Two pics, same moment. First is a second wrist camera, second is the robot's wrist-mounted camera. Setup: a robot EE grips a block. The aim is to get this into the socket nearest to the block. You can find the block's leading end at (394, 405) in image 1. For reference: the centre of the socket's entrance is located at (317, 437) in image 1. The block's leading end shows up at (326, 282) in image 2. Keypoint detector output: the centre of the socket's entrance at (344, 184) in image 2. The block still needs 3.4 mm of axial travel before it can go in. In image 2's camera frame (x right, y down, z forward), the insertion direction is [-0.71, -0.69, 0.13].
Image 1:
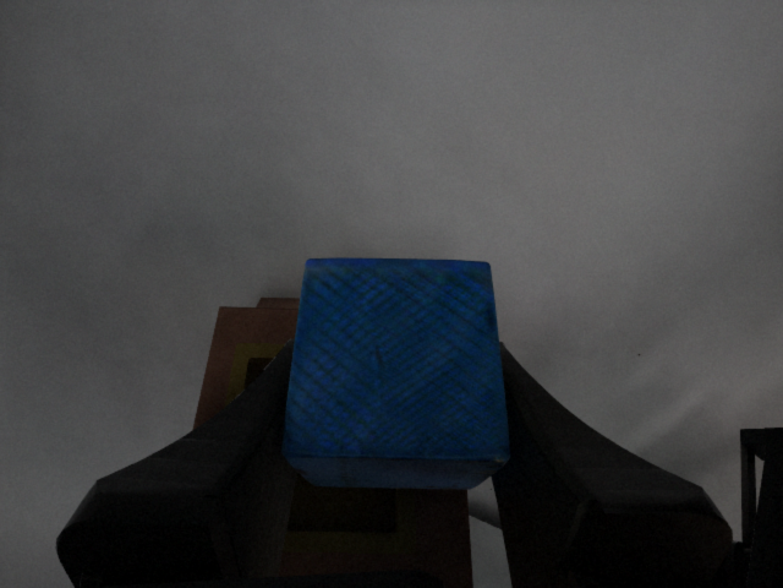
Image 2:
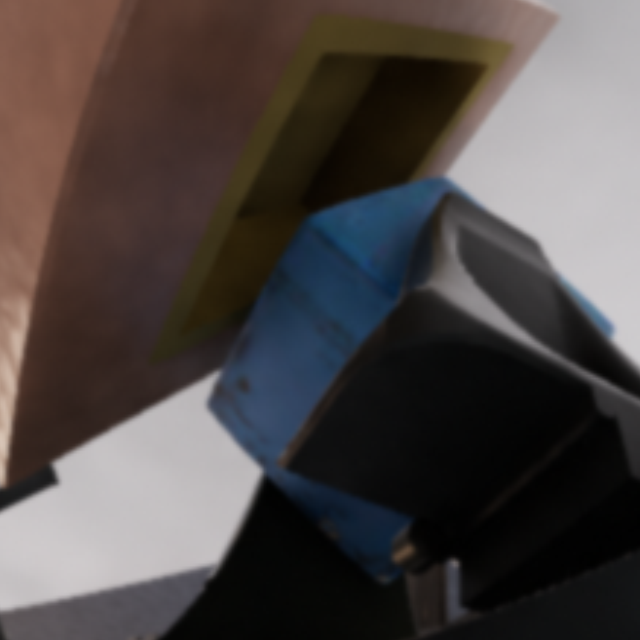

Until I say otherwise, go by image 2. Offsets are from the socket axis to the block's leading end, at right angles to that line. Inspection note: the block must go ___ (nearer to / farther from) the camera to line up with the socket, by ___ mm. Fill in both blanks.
Nearer to, 21.8 mm
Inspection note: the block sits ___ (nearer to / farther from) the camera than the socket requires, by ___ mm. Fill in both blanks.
Farther from, 21.8 mm
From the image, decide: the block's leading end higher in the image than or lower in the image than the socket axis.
lower
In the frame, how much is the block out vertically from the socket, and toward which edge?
15.5 mm, toward the bottom edge
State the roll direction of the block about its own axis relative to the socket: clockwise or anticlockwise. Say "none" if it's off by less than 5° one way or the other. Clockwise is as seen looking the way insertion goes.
none
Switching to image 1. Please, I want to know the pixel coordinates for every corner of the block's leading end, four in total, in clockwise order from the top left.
(326, 334), (464, 336), (474, 490), (311, 487)
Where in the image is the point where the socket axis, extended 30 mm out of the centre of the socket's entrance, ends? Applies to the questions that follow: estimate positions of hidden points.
(304, 413)
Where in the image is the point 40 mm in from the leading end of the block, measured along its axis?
(395, 361)
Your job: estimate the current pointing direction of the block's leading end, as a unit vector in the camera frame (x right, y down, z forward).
[-0.01, 0.49, 0.87]
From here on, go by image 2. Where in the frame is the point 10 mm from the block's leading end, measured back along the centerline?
(361, 315)
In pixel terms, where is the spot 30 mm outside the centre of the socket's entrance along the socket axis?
(473, 303)
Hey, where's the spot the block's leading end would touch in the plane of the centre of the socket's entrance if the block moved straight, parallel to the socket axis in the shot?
(315, 271)
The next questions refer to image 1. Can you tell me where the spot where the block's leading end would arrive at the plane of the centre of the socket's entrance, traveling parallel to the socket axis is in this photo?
(393, 408)
